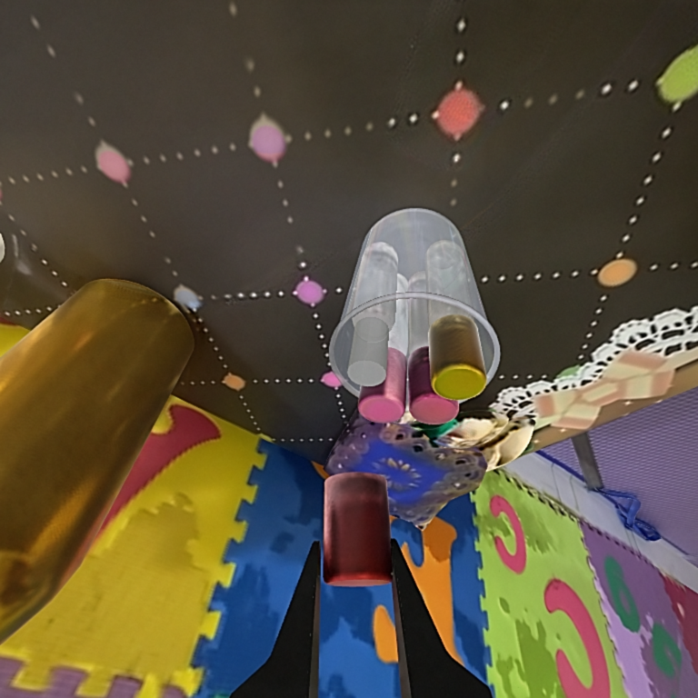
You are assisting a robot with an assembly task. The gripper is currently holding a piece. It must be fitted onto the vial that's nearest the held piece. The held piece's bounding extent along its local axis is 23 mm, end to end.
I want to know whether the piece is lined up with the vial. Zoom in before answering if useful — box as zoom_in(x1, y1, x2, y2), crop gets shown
zoom_in(240, 350, 560, 670)
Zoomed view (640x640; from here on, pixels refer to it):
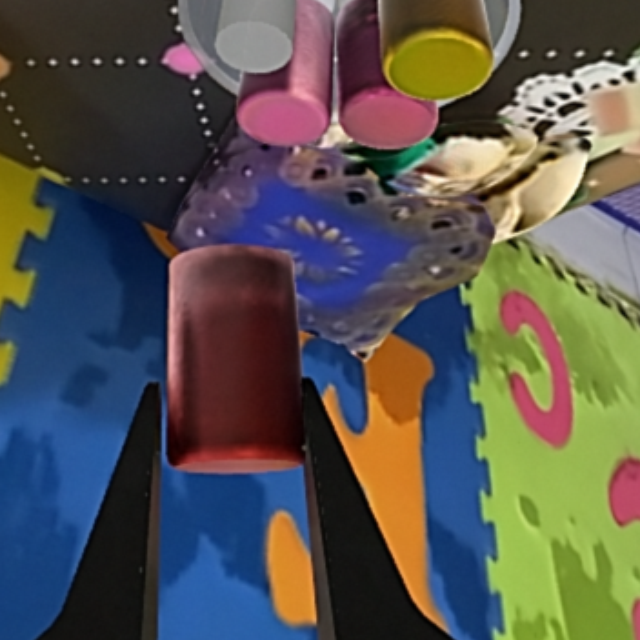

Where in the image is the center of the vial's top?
(253, 47)

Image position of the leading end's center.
(231, 264)

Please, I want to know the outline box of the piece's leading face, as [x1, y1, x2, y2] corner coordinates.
[169, 243, 293, 284]

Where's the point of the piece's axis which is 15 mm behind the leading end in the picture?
(235, 387)

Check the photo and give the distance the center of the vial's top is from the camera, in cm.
12.1 cm

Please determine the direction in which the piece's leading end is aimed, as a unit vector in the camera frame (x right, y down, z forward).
[-0.02, -0.79, 0.61]

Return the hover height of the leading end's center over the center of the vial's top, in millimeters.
34 mm

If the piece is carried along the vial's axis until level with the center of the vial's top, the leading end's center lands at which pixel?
(252, 74)

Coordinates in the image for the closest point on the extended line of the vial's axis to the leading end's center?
(231, 241)

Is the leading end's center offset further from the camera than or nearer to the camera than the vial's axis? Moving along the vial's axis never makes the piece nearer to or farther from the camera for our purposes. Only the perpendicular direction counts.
further

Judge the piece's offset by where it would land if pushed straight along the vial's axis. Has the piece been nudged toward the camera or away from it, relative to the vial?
Away from it

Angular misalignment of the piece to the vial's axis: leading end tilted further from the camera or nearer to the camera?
nearer

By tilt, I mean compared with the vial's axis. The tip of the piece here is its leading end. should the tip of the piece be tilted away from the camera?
yes

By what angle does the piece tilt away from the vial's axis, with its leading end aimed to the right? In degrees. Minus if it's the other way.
-8

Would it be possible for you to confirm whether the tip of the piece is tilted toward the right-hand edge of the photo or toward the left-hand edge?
It is tilted toward the left-hand edge.
